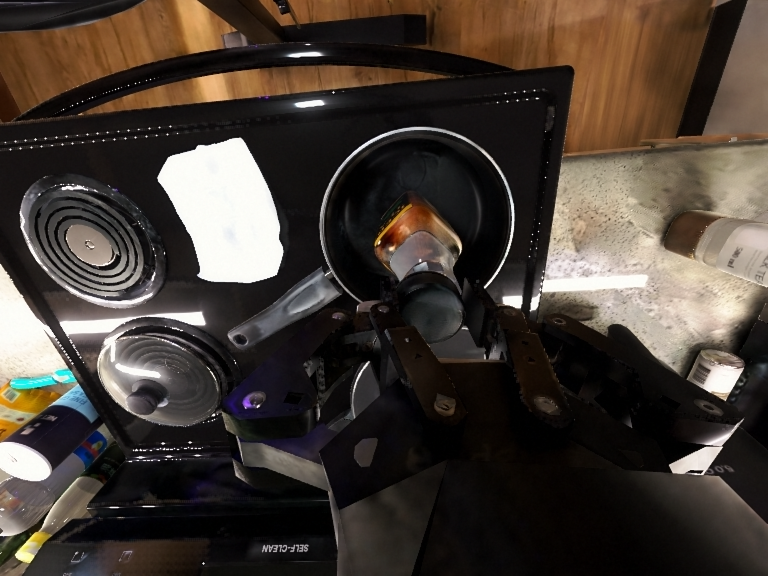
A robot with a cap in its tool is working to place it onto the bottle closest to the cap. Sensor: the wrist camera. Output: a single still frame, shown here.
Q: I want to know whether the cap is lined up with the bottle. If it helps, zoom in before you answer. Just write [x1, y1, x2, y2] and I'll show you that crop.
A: [350, 220, 500, 370]
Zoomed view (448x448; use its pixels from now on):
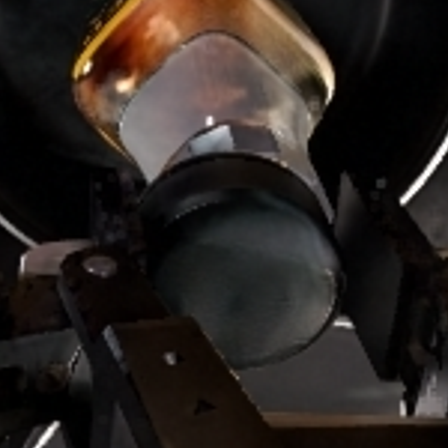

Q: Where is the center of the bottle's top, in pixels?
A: (247, 228)

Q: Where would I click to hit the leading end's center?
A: (228, 239)

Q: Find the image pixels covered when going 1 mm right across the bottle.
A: 5.0

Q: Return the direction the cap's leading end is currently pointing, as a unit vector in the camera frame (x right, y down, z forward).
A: [0.01, -0.43, 0.90]

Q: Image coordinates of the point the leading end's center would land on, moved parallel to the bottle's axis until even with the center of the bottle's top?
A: (225, 225)

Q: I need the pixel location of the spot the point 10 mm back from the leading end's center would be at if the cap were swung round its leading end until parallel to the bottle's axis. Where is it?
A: (233, 263)

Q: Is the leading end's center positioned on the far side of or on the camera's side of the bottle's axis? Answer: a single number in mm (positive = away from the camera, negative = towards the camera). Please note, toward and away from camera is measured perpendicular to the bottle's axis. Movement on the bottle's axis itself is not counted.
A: -1.7

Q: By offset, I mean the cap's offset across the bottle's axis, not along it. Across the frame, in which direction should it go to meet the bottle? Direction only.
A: right

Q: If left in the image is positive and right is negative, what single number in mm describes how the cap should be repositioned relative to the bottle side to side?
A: -4.2 mm
